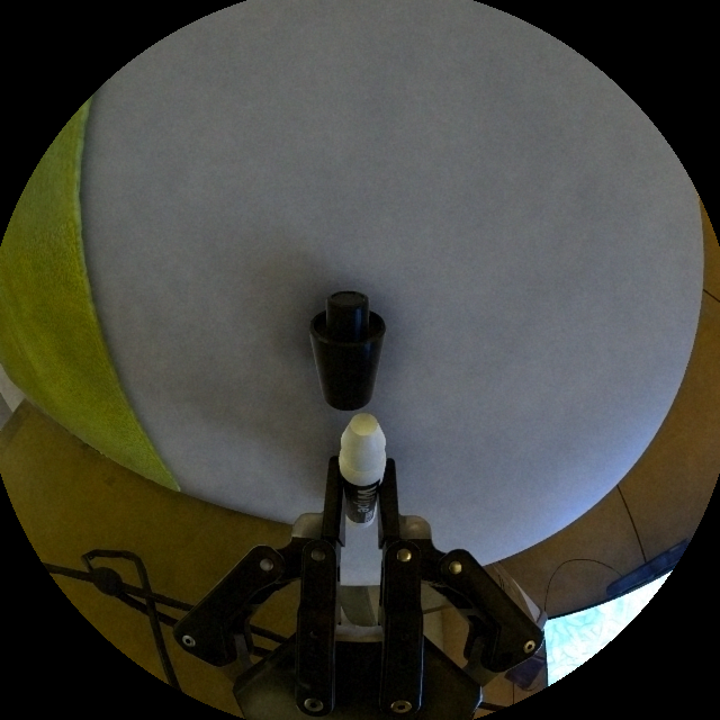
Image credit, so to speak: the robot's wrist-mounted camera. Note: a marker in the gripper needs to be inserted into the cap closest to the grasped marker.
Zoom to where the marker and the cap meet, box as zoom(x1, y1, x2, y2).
zoom(270, 360, 440, 530)
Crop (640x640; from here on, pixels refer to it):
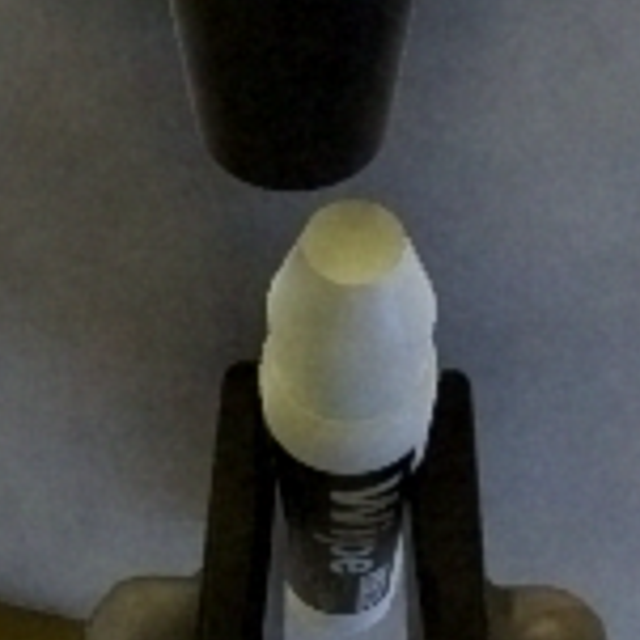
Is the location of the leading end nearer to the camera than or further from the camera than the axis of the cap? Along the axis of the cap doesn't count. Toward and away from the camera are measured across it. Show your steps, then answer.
Leading end at [354, 240], cap at [292, 119]
Gap along the axis ≈ 5.0 mm
Pushed straight in, it lands at [356, 198]
Its miss has a component of 77.0 px nearer to the camera
Scale that way ≈ 9.5 px/mm
Offset = 77.0 / 9.5 = 8.1 mm
Answer: Nearer
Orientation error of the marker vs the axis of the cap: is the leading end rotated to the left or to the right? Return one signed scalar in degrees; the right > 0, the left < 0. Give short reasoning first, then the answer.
Leading end at [354, 240]
50 mm back along its center line: [344, 469]
If it were straight, that would be at [335, 497]
The difference has a component of 7.8 px to the right
At about 8.47 px/mm, that's 7.8 / 8.47 = 0.9 mm
Its rear end leans asin(0.9 / 50) = 1° that way, so its leading end points to the left
Answer: -1
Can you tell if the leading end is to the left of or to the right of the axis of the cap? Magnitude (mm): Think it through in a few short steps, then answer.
Leading end at [354, 240], cap at [292, 119]
Gap along the axis ≈ 5.0 mm
Pushed straight in, it lands at [356, 198]
Its miss has a component of 66.2 px to the right
Scale that way ≈ 13.08 px/mm
Offset = 66.2 / 13.08 = 5.1 mm
Answer: 5.1 mm right
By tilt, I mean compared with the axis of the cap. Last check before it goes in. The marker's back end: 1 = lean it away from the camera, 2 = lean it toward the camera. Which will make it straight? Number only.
2
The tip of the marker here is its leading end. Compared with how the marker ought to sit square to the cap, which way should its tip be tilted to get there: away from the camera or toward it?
Away from the camera
